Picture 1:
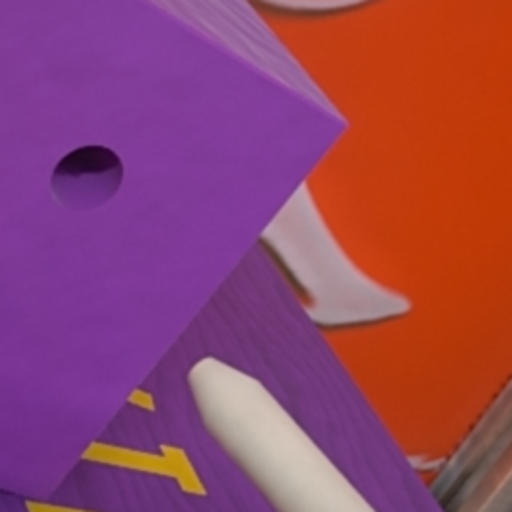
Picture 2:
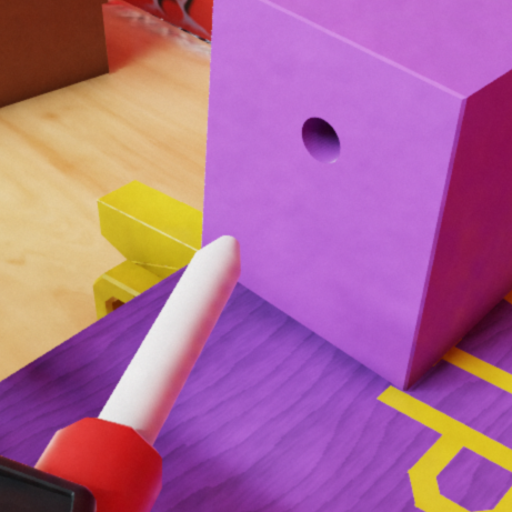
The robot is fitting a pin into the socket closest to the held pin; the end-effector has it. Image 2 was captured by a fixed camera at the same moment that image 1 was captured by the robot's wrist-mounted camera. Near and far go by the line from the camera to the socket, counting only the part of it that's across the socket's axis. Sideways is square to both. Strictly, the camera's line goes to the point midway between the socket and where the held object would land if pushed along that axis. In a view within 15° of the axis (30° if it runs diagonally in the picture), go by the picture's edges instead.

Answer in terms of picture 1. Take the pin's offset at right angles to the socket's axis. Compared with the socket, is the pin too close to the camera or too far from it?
Too far
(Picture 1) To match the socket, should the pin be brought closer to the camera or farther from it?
Closer
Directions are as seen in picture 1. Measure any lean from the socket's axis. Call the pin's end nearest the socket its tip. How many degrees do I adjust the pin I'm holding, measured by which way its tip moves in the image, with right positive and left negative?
10°
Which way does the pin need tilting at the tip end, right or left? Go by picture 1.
Right
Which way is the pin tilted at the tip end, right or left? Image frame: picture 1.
Left
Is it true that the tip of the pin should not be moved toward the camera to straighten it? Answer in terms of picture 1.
Yes
